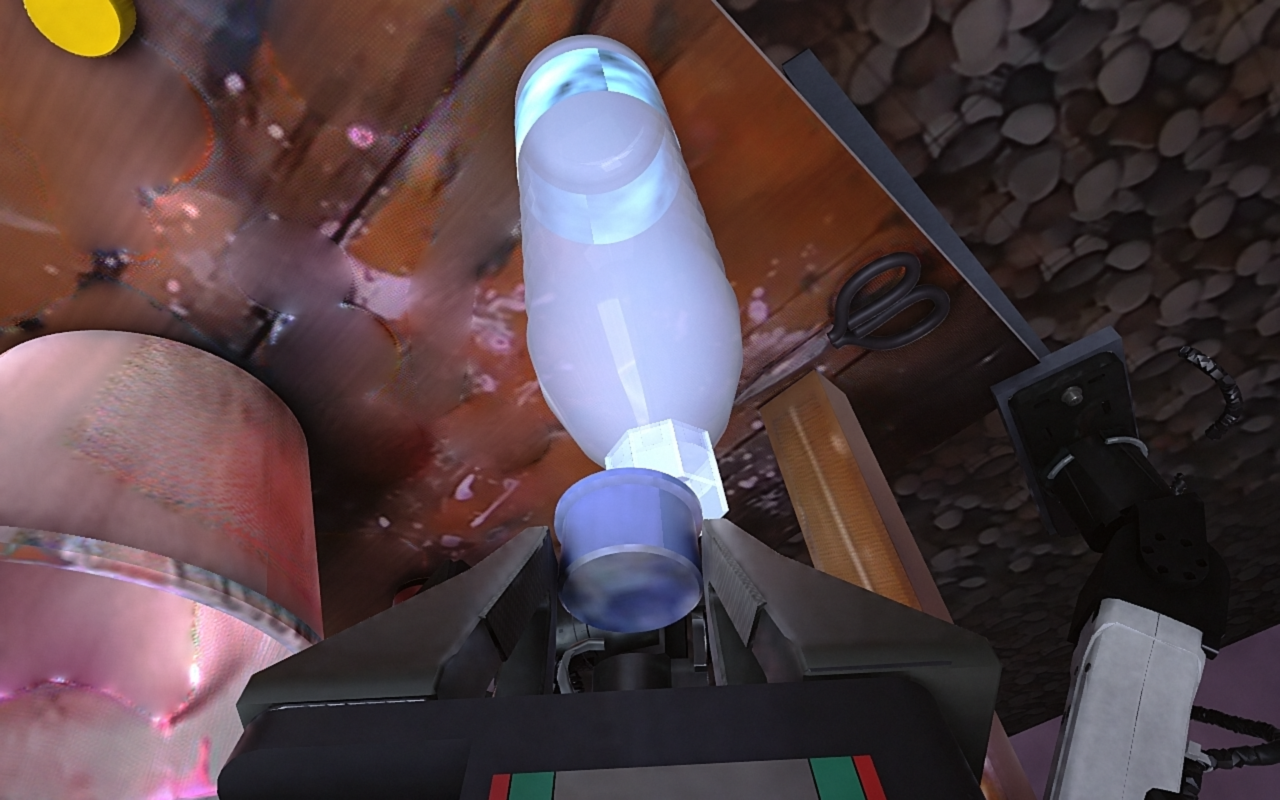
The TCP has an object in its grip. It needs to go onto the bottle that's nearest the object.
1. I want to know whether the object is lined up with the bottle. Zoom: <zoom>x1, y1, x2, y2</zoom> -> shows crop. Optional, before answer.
<zoom>460, 310, 810, 660</zoom>
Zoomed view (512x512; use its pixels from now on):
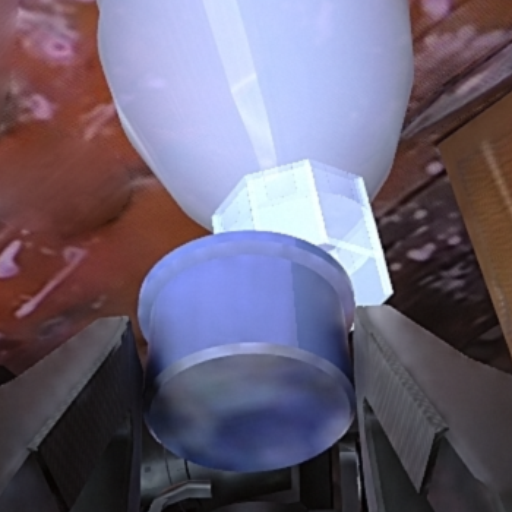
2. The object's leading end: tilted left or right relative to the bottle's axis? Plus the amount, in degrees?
Right, 5 degrees
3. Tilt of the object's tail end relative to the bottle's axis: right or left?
Left
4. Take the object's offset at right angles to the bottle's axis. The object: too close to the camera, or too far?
Too close
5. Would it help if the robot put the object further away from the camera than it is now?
Yes
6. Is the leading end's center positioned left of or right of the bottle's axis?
Left
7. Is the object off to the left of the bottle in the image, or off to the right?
It's off to the left.
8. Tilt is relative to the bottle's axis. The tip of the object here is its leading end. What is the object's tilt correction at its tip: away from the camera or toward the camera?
The tip needs 5° toward the camera.
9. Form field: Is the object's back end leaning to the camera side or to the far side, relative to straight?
The back end leans 5° to the camera side.
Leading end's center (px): (246, 305)
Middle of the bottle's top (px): (308, 293)
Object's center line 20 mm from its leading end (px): (250, 416)
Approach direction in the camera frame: [-0.14, -0.70, 0.70]
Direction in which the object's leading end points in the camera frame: [-0.03, -0.65, 0.76]
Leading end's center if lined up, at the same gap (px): (311, 308)
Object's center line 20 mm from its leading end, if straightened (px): (265, 420)
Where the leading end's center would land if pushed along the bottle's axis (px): (244, 290)
